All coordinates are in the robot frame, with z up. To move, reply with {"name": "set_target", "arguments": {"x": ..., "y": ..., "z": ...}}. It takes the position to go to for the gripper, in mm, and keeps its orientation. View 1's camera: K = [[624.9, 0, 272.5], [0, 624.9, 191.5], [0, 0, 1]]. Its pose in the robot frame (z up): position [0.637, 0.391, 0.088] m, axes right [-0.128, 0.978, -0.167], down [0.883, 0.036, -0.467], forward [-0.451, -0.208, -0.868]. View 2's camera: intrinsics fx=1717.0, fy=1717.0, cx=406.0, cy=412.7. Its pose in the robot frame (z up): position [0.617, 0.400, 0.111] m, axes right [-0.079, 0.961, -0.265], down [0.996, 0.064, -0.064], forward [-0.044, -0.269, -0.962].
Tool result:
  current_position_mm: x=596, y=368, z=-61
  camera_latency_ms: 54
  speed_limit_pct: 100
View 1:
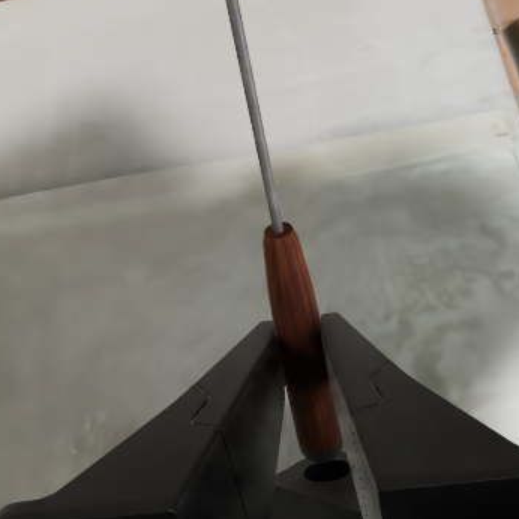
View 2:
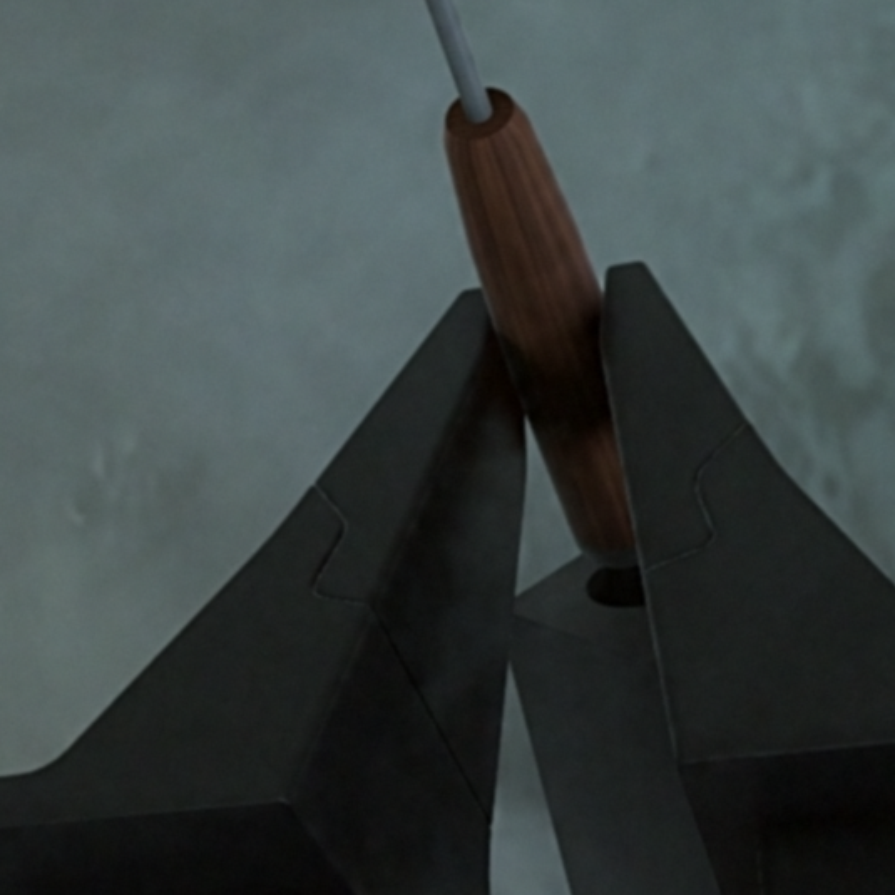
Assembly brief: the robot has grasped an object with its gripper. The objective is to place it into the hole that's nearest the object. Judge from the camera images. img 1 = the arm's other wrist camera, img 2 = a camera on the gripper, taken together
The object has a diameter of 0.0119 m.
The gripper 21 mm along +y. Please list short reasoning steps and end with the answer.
Now at x=596, y=368, z=-61
Move by x=0, y=21, z=0
x: 596 + 0 = 596
y: 368 + 21 = 389
z: -61 + 0 = -61
So: {"name": "set_target", "arguments": {"x": 596, "y": 389, "z": -61}}
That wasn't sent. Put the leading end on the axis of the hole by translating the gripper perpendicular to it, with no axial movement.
{"name": "set_target", "arguments": {"x": 597, "y": 369, "z": -60}}
